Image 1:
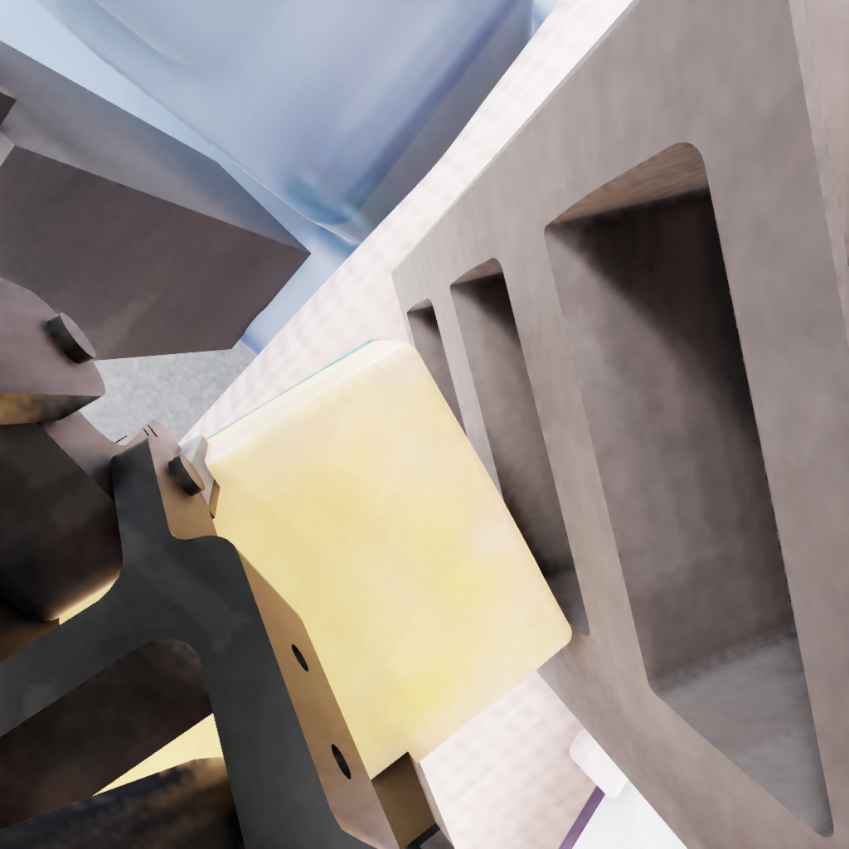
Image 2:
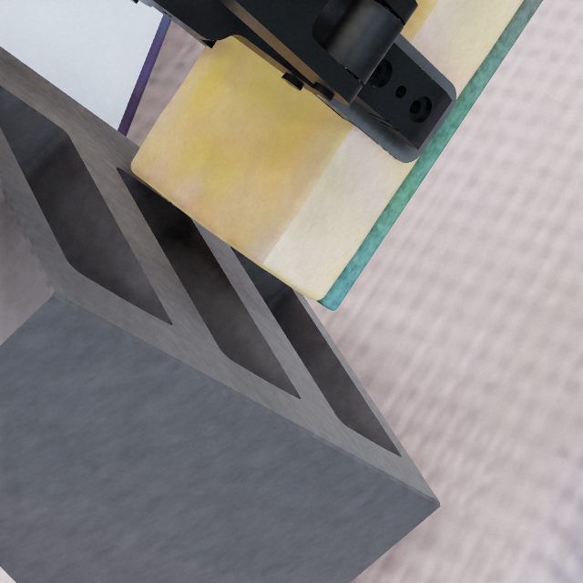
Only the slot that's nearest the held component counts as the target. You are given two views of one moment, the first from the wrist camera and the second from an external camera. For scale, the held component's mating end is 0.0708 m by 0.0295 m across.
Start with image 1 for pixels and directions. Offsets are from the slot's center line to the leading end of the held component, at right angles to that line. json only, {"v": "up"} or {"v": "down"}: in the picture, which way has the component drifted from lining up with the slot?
{"v": "down"}
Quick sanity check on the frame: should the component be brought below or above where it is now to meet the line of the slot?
Above
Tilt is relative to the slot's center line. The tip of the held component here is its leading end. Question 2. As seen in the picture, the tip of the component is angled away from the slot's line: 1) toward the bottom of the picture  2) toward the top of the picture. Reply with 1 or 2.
2
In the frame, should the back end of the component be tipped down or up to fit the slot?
up
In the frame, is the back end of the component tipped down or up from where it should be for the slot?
down
